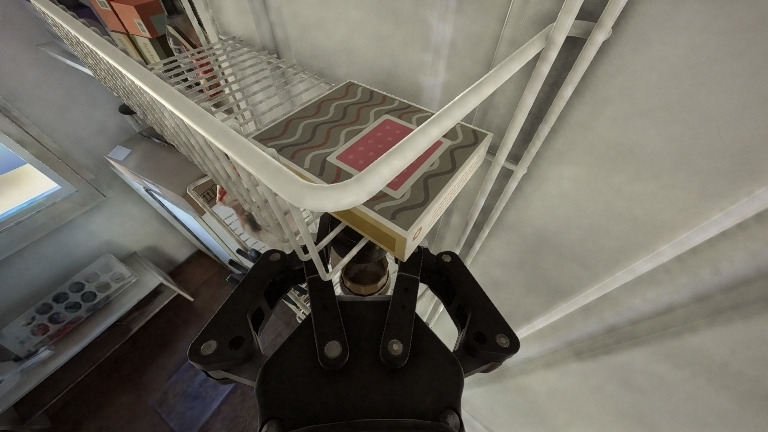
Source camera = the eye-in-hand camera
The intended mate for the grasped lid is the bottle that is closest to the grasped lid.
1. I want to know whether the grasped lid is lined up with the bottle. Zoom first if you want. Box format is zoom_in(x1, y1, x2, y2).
zoom_in(290, 200, 400, 310)
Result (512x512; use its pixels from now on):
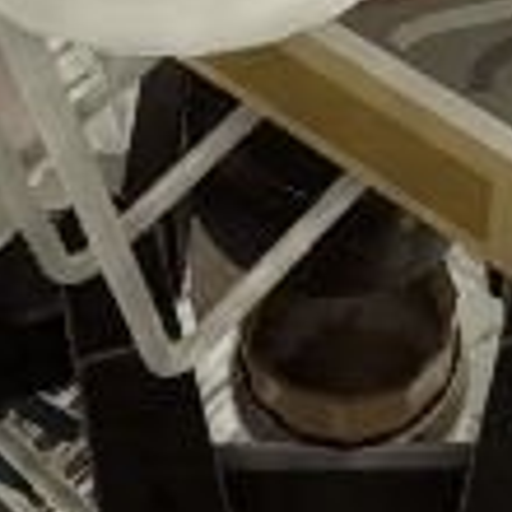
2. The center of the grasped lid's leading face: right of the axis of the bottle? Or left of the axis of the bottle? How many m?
left, 0.0003 m
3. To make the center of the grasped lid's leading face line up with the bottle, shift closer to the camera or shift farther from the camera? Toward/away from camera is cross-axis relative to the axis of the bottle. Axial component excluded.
closer
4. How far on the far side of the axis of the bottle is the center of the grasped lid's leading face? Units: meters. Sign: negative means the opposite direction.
0.0051
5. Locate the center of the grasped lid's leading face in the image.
(333, 169)
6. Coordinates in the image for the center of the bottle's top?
(346, 299)
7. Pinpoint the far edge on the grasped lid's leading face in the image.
(324, 55)
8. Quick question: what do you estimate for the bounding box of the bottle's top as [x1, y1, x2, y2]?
[235, 205, 456, 404]
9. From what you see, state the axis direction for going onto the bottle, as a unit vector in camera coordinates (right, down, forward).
[-0.02, 0.62, 0.79]
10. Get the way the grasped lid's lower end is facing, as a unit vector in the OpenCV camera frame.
[-0.10, 0.61, 0.78]
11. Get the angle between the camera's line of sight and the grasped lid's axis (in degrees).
33 deg
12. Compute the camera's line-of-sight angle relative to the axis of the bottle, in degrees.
28 deg
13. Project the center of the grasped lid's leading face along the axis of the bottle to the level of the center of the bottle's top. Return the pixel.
(342, 273)
